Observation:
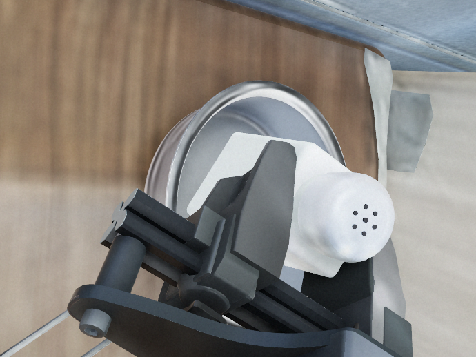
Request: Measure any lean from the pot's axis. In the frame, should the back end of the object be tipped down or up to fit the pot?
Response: up
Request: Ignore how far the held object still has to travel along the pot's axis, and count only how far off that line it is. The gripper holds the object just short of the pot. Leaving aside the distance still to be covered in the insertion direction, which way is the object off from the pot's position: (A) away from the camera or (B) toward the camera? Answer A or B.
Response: B
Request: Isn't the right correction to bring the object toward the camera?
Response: No
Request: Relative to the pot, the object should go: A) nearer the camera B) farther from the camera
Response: B
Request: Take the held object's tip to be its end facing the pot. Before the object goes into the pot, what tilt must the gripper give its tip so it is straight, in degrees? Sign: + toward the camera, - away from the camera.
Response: +19.0°
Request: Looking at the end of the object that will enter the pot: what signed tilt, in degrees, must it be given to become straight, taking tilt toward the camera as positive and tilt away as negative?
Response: 19.0°
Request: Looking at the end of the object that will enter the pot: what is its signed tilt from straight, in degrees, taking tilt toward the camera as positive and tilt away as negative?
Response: -19.0°
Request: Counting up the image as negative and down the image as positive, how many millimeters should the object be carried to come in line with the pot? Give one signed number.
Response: +3.8 mm
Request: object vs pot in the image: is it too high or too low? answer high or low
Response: high
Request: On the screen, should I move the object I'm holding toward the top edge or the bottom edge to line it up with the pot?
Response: bottom
